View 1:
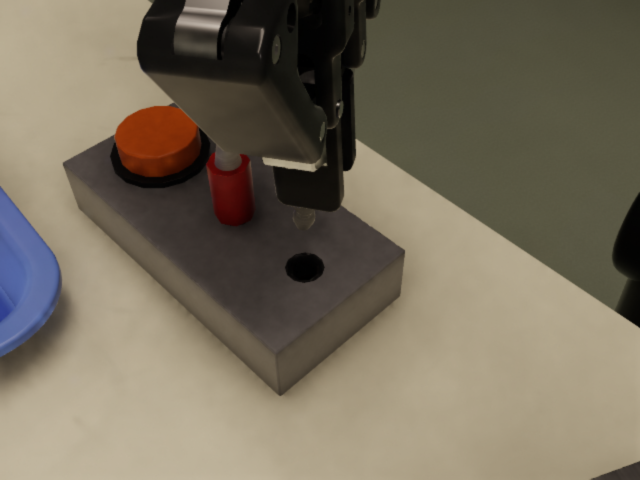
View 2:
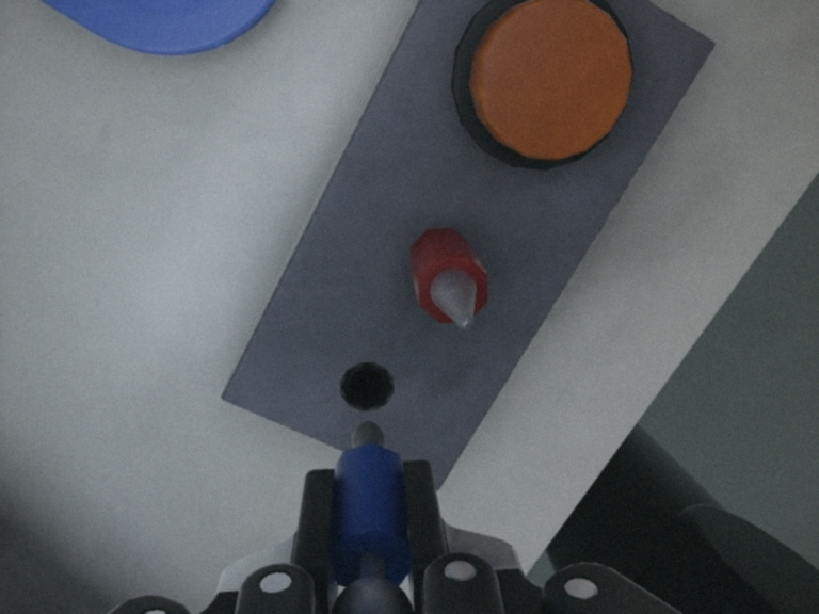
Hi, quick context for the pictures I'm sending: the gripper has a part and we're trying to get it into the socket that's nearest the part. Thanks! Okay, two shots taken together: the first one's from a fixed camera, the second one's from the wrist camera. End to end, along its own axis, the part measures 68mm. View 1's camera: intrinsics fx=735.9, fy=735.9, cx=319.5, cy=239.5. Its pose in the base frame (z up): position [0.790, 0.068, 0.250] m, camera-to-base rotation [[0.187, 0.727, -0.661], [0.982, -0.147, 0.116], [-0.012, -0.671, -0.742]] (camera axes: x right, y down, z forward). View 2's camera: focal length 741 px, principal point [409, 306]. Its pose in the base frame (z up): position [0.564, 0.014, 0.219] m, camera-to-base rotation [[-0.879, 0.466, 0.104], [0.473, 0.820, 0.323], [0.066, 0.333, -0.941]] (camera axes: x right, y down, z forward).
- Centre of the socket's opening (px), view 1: [304, 267]
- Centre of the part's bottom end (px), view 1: [303, 225]
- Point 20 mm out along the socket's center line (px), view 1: [303, 232]
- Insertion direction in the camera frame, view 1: [0.01, 0.67, 0.74]
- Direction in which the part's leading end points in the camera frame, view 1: [-0.08, 0.65, 0.76]
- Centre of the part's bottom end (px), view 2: [368, 428]
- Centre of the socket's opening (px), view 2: [367, 387]
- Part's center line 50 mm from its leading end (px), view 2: [371, 579]
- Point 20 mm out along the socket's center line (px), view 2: [368, 421]
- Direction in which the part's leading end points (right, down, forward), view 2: [-0.06, -0.42, 0.90]
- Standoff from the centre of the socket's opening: 23.7 mm
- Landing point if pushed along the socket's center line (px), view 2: [366, 387]
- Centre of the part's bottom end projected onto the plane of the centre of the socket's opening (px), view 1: [304, 267]
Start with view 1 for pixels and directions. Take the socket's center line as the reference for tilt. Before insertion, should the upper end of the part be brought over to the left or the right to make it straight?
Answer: left
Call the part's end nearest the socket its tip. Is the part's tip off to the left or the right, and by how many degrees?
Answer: The left, 5°
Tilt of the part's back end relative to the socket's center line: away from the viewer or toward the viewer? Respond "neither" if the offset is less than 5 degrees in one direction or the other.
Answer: neither
